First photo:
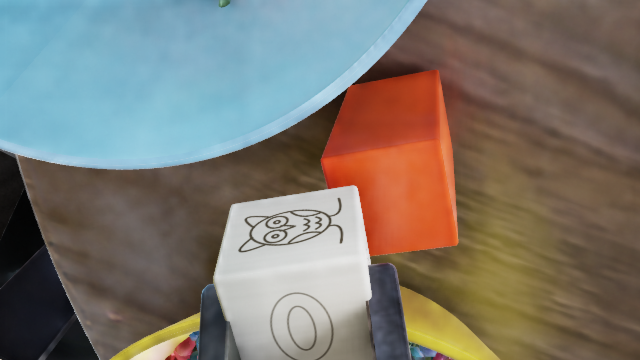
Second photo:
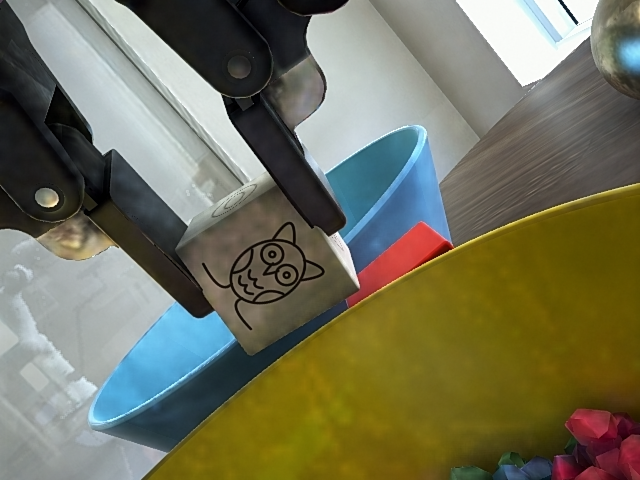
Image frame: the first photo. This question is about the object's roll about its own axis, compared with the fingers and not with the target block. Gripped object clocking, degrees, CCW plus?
+2°
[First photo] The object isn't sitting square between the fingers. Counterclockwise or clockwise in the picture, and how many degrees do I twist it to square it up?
Clockwise, 2°
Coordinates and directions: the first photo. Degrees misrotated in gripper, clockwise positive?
-2°
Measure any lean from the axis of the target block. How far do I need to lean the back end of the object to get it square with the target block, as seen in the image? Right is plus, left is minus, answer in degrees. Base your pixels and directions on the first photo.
-9°
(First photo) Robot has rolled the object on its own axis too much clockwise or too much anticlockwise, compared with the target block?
clockwise
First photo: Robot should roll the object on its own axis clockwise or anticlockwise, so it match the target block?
anticlockwise
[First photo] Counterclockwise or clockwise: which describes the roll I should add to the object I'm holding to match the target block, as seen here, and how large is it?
Counterclockwise, 4°.
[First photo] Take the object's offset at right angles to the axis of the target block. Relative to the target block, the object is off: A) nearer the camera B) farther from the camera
B
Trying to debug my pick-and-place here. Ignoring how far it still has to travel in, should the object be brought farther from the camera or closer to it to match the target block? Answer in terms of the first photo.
Closer
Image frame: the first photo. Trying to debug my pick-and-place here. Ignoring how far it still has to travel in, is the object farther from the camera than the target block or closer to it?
Farther
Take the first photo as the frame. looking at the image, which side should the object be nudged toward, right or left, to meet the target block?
right
